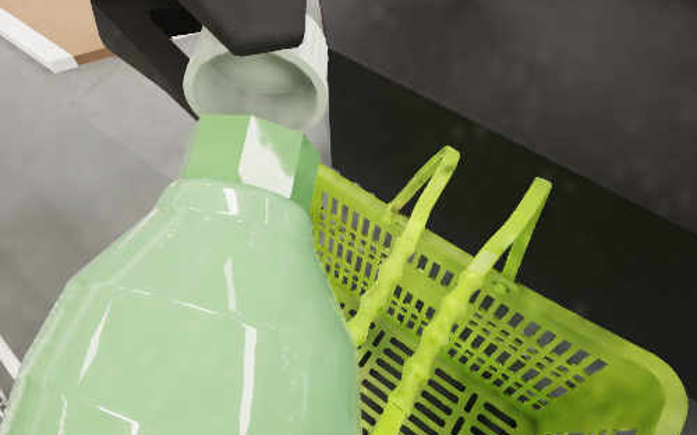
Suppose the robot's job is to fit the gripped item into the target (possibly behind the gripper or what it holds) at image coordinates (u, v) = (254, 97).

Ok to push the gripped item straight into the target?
Not yet. Swing the gripped item's back end 4° right and 16° closer to the camera, pivoting on its leading end. Move the gripped item 1.7 mm left and 3.0 mm farther from the camera. Then slide it straight in.
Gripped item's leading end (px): (254, 142)
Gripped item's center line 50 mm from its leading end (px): (191, 407)
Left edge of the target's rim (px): (191, 86)
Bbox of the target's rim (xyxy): [192, 50, 317, 135]
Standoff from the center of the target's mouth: 14.4 mm
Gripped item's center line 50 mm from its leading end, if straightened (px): (209, 413)
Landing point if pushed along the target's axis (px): (263, 89)
